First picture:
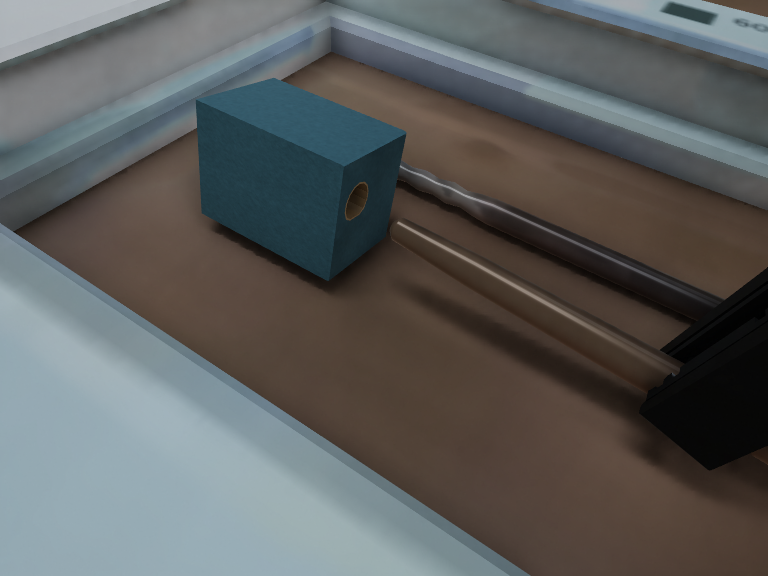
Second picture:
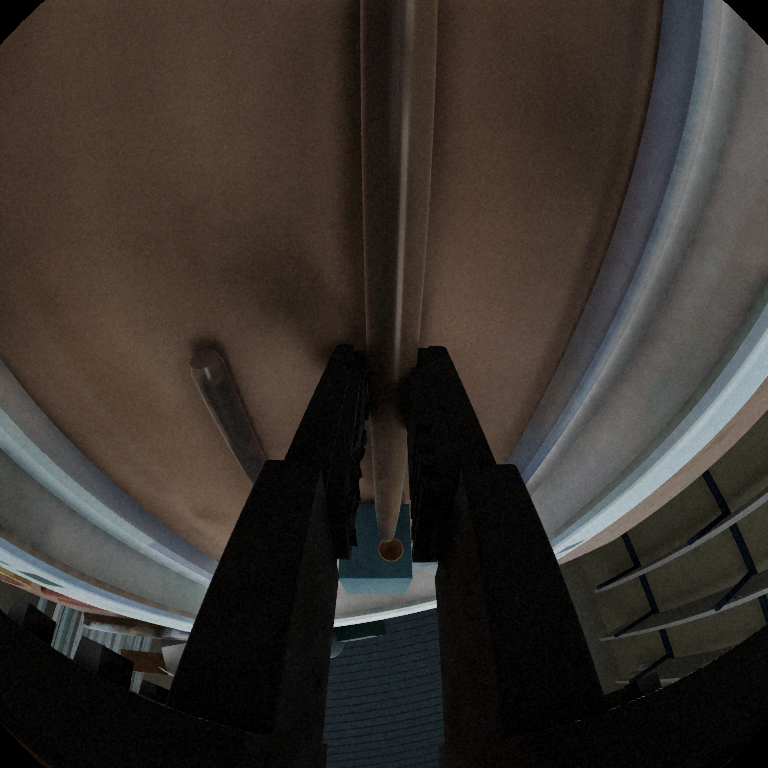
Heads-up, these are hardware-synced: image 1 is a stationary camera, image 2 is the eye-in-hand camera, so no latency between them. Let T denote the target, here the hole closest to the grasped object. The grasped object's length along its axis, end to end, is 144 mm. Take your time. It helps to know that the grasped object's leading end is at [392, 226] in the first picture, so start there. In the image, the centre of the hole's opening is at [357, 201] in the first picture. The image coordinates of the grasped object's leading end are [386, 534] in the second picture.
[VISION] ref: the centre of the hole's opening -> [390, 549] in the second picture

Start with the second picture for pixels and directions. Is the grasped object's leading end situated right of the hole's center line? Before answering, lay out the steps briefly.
Leading end at [386, 534], hole at [390, 549]
Gap along the axis ≈ 9.4 mm
Pushed straight in, it lands at [386, 542]
Its miss has a component of 5.0 px left
Scale that way ≈ 2.64 px/mm
Offset = 5.0 / 2.64 = 1.9 mm
Answer: No
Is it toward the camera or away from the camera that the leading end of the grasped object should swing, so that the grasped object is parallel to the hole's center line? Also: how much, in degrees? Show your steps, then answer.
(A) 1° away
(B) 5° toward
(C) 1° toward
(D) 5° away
Leading end at [386, 534]
50 mm back along its center line: [389, 455]
If it were straight, that would be at [390, 470]
The difference has a component of 15.0 px away from the camera
At about 3.62 px/mm, that's 15.0 / 3.62 = 4.1 mm
Its rear end leans asin(4.1 / 50) = 5° that way, so its leading end points toward the camera
Answer: D
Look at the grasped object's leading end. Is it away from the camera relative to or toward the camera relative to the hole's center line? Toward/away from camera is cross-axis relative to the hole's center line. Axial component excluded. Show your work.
The second picture: leading end at [386, 534], hole at [390, 549]
The first picture: leading end at [392, 226], hole at [357, 201]
Let g be the gap along the axis, d the offset away from the second picture's camera, and s the offset to the right in the second picture
s ≈ -1.9 mm
In the second picture it looks 5.2 mm out along the axis: 0.27 g + 0.96 d + 0.02 s = 5.2
In the first picture it looks 9.8 mm out along the axis: 0.91 g + 0.2 d - 0.38 s = 9.8
Solving: g = 9.4 mm, d = 2.8 mm
Answer: Away
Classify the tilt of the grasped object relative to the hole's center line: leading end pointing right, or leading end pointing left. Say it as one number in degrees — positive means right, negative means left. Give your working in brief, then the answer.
Leading end at [386, 534]
50 mm back along its center line: [389, 455]
If it were straight, that would be at [390, 470]
The difference has a component of 3.0 px left
At about 4.19 px/mm, that's 3.0 / 4.19 = 0.7 mm
Its rear end leans asin(0.7 / 50) = 1° that way, so its leading end points right
Answer: 1
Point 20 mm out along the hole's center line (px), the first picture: [432, 236]
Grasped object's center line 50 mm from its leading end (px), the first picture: [593, 339]
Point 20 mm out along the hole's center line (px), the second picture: [392, 533]
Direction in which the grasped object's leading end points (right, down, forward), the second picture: [-0.01, 0.73, 0.68]
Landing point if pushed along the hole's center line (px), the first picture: [359, 210]
